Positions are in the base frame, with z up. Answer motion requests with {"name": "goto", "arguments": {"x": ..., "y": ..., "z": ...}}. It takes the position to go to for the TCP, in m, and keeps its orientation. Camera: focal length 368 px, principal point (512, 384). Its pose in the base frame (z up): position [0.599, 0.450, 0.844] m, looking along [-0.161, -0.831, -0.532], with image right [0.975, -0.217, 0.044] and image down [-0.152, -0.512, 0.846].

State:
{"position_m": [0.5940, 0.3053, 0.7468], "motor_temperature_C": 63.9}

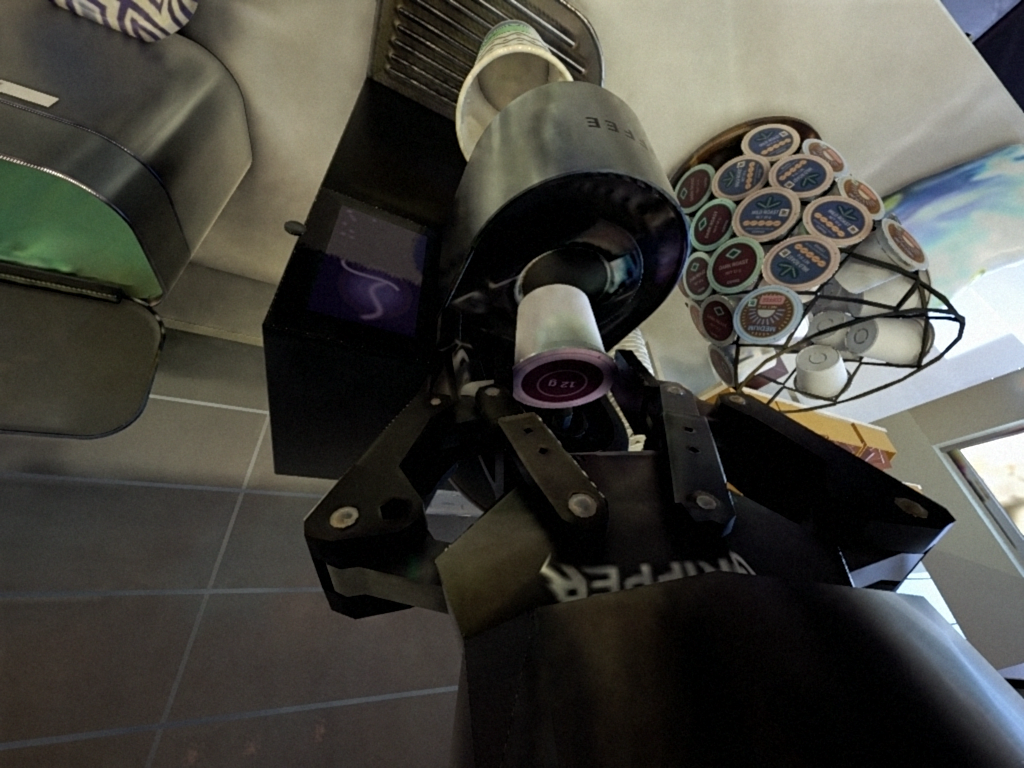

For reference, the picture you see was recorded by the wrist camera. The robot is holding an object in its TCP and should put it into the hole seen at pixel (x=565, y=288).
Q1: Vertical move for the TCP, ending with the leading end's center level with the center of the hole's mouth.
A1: {"name": "goto", "arguments": {"x": 0.5940, "y": 0.3053, "z": 0.7259}}
